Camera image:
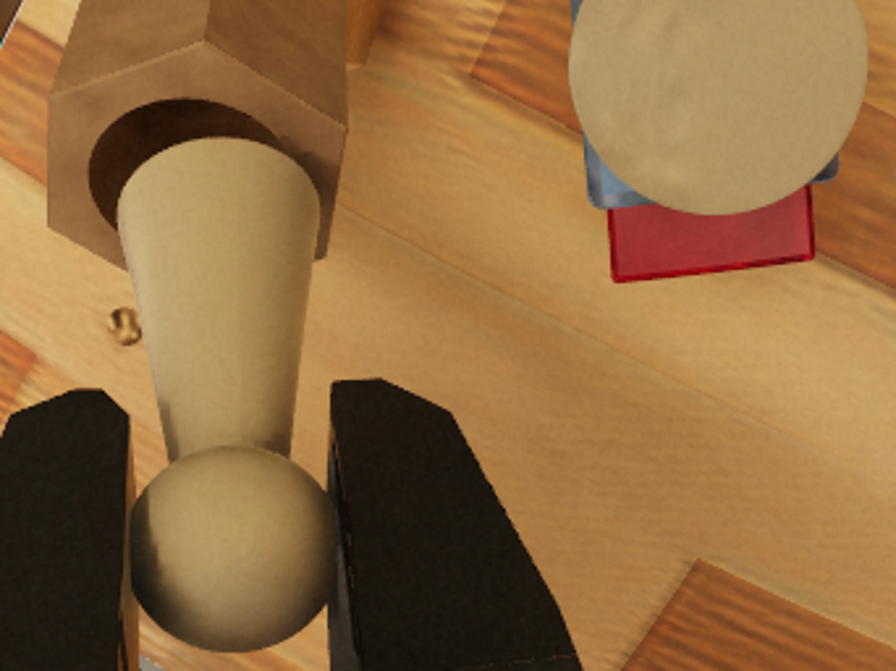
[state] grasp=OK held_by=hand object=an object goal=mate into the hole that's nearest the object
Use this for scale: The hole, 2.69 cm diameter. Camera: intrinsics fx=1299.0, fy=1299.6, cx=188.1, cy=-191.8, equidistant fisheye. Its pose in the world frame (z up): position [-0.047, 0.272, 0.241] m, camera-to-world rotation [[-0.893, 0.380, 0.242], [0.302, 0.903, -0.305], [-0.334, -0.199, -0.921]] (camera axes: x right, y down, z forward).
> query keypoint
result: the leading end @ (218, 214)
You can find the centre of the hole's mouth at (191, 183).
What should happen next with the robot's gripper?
Tilt the object's rear end 6° left, pivoting on its leading end. Shift the object 3.9 mm left and 4.0 mm farther from the camera. Then guide it straight in.
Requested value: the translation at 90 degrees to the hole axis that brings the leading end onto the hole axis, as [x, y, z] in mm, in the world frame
[5.4, 1.1, -0.8]
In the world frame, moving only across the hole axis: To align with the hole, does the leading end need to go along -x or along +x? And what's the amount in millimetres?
+x, 5.4 mm
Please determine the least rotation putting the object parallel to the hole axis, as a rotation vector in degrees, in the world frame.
[4, 4, -3]
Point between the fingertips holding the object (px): (228, 450)
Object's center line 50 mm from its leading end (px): (233, 556)
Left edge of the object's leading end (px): (117, 207)
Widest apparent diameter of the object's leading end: 202 px
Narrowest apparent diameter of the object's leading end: 150 px
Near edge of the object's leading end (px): (230, 135)
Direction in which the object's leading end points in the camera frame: [-0.01, -0.39, 0.92]
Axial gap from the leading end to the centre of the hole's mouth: 10.3 mm
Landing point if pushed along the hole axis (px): (224, 163)
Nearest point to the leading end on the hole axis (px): (183, 234)
